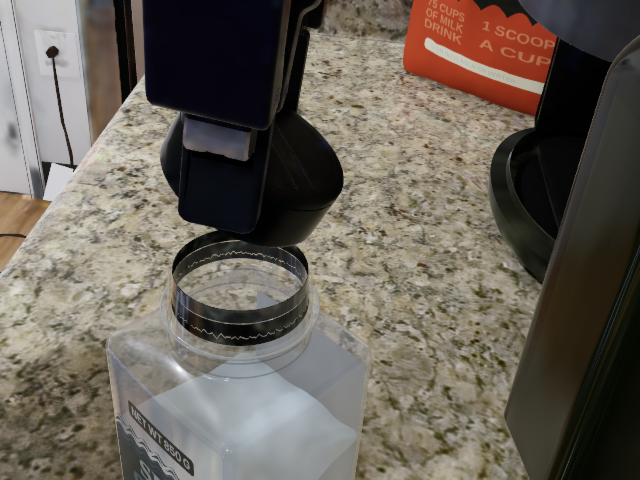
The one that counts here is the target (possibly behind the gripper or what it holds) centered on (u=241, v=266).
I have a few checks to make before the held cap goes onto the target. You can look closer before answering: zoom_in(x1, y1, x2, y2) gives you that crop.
zoom_in(110, 30, 460, 380)
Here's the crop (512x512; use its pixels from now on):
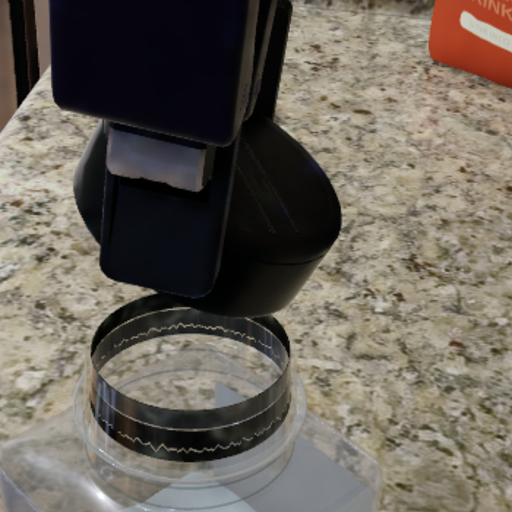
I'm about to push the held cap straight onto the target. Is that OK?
No. Tilt the held cap's upper end 26 deg left and 6 deg away from the camera, pivoting on its lower end. Shift the held cap 2.3 mm toward the camera. Then slide it straight on.
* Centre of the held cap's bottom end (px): (190, 226)
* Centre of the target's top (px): (191, 345)
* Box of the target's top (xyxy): [84, 286, 296, 414]
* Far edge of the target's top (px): (192, 286)
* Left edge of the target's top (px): (84, 345)
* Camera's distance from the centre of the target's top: 25.5 cm
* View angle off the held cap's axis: 57 deg
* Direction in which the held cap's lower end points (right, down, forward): [-0.50, 0.68, 0.54]
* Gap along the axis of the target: 30.6 mm
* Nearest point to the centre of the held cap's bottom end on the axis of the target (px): (192, 232)
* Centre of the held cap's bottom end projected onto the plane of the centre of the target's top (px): (189, 339)
